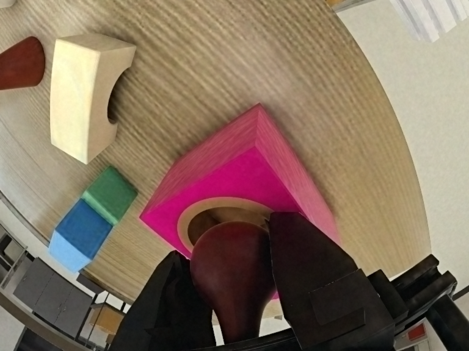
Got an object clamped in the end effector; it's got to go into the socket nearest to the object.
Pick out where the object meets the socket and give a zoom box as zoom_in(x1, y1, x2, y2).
zoom_in(140, 151, 340, 351)
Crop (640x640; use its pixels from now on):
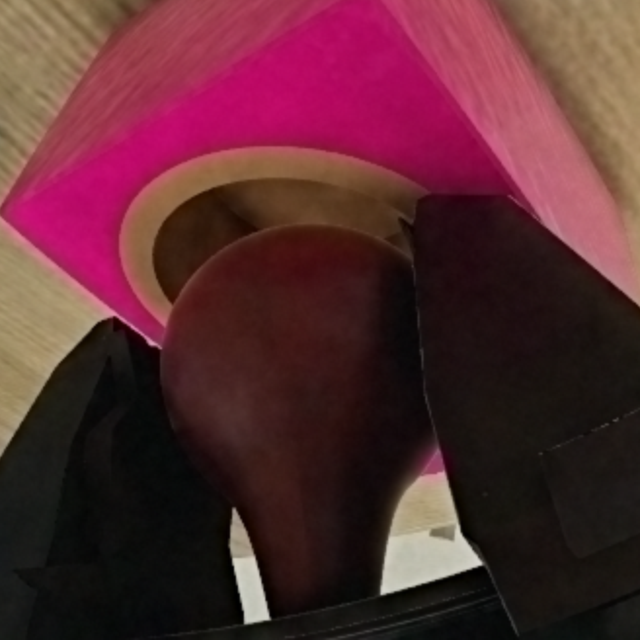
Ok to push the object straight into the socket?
No. Swing the object's tail end 8° left and 12° away from the camera, pivoting on its leading end. Then slide it straight in.
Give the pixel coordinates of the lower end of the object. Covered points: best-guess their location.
(307, 314)
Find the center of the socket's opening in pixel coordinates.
(299, 288)
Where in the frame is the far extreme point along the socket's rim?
(286, 364)
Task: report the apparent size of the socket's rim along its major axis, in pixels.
301 px
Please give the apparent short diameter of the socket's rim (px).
185 px
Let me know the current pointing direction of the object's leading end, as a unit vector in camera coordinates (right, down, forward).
[-0.03, -0.41, 0.91]
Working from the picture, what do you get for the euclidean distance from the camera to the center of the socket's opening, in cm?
8.8 cm
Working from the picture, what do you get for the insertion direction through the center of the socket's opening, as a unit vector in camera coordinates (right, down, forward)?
[0.13, -0.57, 0.81]
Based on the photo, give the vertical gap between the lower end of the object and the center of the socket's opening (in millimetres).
4.2 mm
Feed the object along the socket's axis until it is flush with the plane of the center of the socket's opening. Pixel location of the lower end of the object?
(311, 287)
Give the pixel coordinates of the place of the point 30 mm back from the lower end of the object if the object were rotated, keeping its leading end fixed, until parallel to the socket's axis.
(267, 551)
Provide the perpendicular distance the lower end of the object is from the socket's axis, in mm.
1.7 mm
